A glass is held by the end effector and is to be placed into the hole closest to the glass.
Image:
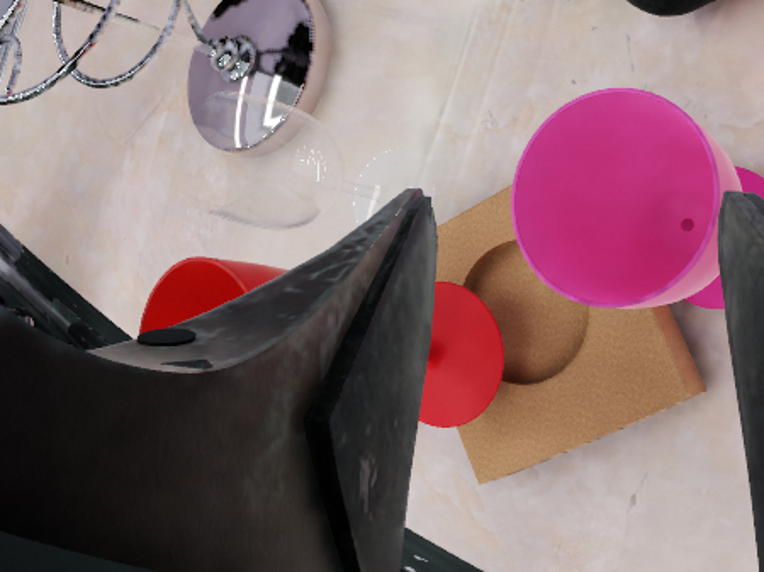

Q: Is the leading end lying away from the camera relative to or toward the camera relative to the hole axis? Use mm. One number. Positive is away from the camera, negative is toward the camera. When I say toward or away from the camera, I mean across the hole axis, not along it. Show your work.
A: Leading end at [441, 354], hole at [521, 311]
Gap along the axis ≈ 32.5 mm
Pushed straight in, it lands at [472, 353]
Its miss has a component of 49.3 px away from the camera
Scale that way ≈ 1.56 px/mm
Offset = 49.3 / 1.56 = 31.6 mm
=> 31.6

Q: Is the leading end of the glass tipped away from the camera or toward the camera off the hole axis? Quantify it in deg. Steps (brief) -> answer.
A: Leading end at [441, 354]
10 mm back along its center line: [430, 355]
If it were straight, that would be at [430, 354]
The difference has a component of 0.6 px away from the camera
At about 1.59 px/mm, that's 0.6 / 1.59 = 0.4 mm
Its back end leans asin(0.4 / 10) = 2° that way, so its leading end points toward the camera
=> 2° toward

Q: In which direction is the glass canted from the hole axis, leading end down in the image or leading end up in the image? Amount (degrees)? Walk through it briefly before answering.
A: Leading end at [441, 354]
10 mm back along its center line: [430, 355]
If it were straight, that would be at [430, 354]
The difference has a component of 0.4 px down in the image
At about 1.87 px/mm, that's 0.4 / 1.87 = 0.2 mm
Its back end leans asin(0.2 / 10) = 1° that way, so its leading end points up in the image
=> 1° up
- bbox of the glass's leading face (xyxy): [383, 281, 504, 427]
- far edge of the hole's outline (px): [457, 312]
